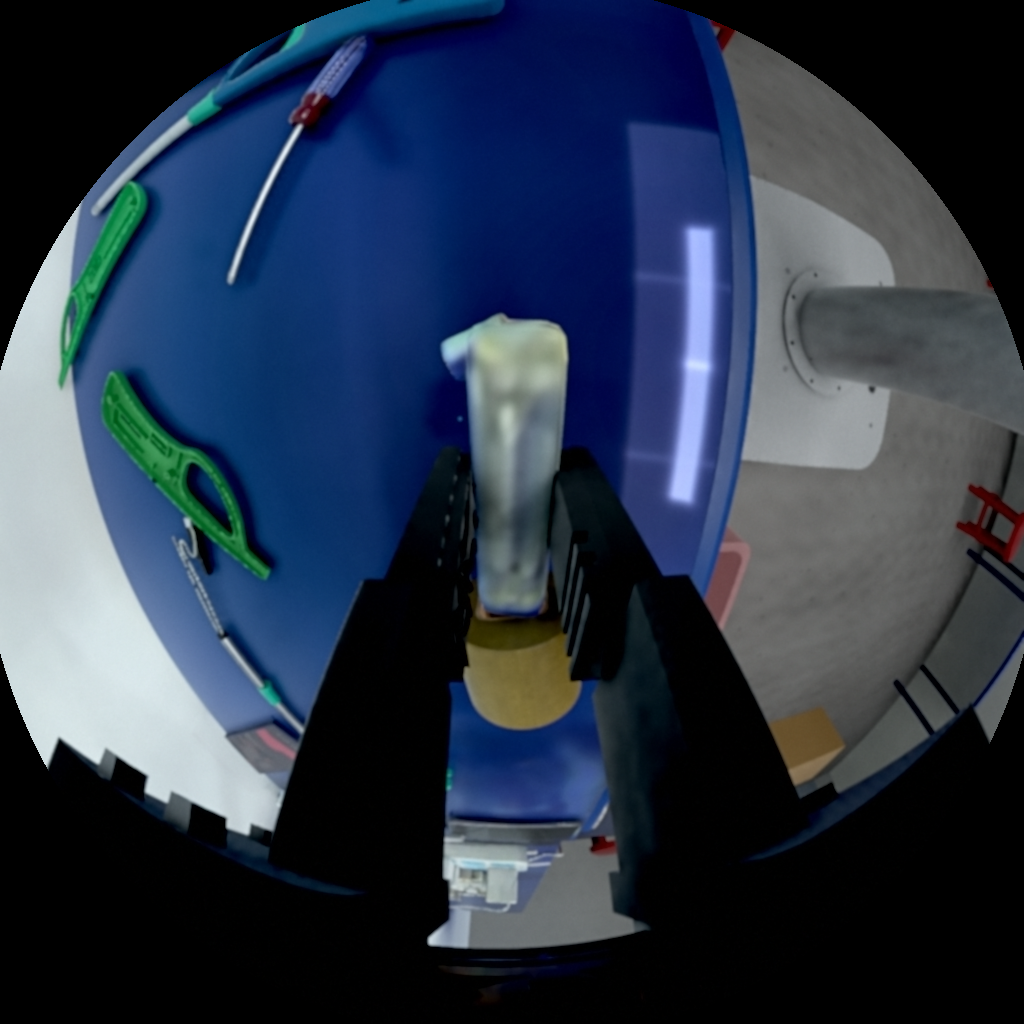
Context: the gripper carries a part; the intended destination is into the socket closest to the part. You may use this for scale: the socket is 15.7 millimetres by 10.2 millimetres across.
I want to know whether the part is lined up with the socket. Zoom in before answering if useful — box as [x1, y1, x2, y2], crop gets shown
[310, 380, 660, 730]
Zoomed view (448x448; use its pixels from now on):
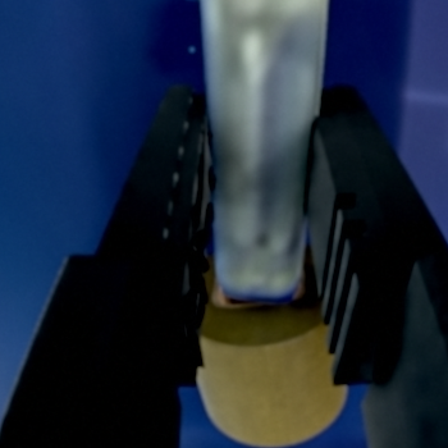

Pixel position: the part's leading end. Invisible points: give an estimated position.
[259, 287]

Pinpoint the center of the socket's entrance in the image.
[259, 285]

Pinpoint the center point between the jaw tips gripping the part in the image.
[261, 134]

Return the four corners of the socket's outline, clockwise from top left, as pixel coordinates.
[220, 273], [298, 265], [301, 298], [216, 306]

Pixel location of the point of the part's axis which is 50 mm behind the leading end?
[262, 18]

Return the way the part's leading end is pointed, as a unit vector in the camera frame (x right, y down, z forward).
[-0.01, 0.80, 0.59]

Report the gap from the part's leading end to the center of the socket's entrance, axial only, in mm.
1.4 mm

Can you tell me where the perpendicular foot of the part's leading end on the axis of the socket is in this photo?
[258, 279]

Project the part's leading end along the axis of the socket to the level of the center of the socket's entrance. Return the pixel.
[260, 293]

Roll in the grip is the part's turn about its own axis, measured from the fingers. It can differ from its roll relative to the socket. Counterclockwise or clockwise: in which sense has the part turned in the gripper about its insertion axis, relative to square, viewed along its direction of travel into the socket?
Clockwise

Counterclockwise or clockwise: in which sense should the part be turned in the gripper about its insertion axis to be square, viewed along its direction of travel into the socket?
Counterclockwise

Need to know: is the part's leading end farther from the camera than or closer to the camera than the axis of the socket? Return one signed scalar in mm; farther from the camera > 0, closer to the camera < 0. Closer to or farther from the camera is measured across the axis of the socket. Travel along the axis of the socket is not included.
-2.5

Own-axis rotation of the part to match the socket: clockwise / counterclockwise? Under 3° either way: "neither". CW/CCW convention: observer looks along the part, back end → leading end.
Counterclockwise

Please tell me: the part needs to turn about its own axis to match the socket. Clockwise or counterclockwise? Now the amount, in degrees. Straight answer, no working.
Counterclockwise, 8°

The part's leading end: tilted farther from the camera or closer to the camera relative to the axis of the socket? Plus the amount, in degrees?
Farther, 13°

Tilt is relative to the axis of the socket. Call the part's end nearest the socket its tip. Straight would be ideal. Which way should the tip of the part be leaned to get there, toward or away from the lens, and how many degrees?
Toward the lens, 13°

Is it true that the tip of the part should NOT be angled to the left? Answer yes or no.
yes

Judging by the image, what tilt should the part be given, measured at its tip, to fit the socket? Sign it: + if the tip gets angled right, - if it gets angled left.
6°

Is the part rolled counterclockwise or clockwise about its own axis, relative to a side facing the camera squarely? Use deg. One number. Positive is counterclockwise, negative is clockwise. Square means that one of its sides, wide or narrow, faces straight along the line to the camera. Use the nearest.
-7
